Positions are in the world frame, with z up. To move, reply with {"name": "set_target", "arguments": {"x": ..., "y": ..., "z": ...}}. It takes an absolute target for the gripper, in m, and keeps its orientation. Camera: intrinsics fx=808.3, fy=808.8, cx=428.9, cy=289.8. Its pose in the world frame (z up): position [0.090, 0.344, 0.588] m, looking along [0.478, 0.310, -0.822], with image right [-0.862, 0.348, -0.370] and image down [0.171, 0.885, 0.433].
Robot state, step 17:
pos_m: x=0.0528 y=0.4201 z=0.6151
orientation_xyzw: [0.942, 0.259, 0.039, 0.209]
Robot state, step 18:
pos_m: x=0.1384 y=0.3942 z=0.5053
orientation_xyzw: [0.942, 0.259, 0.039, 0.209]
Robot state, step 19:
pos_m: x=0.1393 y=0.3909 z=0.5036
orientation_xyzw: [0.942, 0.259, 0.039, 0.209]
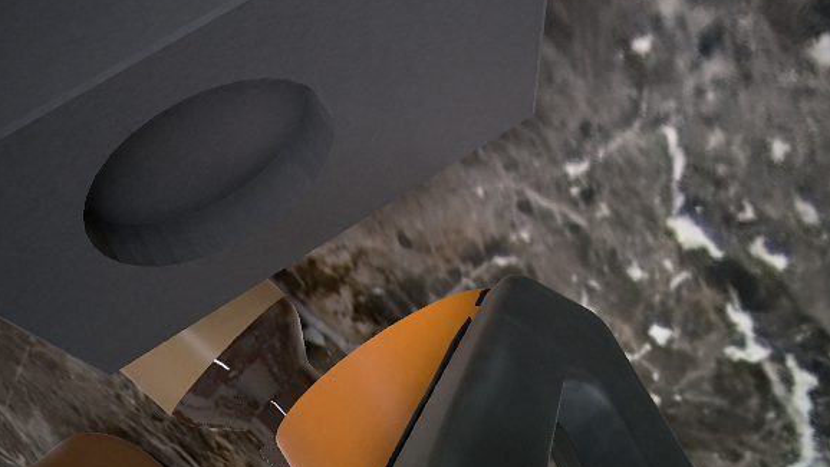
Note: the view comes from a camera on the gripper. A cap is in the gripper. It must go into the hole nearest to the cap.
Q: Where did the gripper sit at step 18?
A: x=0.1384 y=0.3942 z=0.5053
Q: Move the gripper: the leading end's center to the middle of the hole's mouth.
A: {"name": "set_target", "arguments": {"x": 0.1607, "y": 0.3630, "z": 0.4935}}
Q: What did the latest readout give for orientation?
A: [0.942, 0.259, 0.039, 0.209]
